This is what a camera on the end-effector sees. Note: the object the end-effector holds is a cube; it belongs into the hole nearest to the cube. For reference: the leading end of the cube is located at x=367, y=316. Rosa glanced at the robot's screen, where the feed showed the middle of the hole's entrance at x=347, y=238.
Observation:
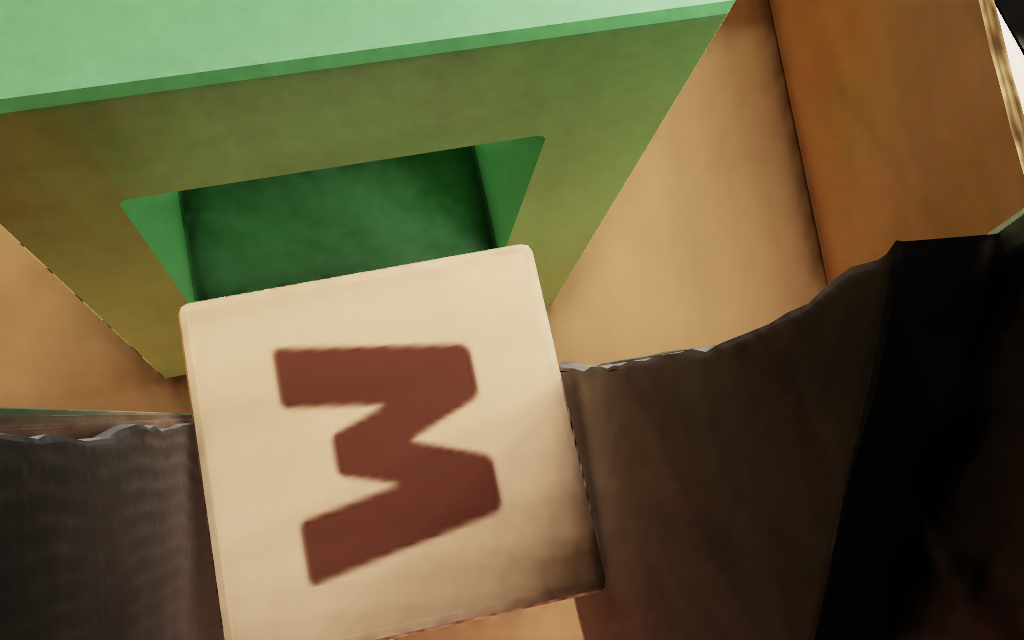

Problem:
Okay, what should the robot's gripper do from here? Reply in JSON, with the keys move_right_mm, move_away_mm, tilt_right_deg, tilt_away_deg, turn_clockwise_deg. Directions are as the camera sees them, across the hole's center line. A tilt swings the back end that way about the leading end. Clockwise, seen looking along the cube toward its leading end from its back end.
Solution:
{"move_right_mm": -0.5, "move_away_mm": 0.1, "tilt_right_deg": 1, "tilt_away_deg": 0, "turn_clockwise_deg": 3}
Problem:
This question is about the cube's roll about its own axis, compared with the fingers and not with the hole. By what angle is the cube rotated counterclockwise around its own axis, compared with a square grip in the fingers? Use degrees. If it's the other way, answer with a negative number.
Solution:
-0.4
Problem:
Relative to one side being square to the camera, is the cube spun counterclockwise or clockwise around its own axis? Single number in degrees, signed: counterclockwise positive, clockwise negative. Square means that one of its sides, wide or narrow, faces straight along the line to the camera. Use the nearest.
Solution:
0.7
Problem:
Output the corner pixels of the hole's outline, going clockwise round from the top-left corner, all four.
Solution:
x=116, y=200, x=547, y=134, x=499, y=263, x=198, y=316
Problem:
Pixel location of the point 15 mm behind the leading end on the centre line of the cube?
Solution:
x=395, y=466
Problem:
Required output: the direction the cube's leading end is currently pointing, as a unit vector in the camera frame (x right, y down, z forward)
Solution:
[-0.21, -0.95, 0.23]
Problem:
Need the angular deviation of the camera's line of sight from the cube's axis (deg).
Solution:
74.8
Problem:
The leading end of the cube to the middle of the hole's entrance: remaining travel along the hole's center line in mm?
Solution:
8.4 mm
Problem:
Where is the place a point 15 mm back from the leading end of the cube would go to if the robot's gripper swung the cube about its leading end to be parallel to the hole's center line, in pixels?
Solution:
x=397, y=465
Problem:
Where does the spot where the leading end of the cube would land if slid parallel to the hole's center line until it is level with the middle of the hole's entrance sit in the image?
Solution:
x=352, y=237
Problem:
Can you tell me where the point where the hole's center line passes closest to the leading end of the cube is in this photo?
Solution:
x=363, y=318
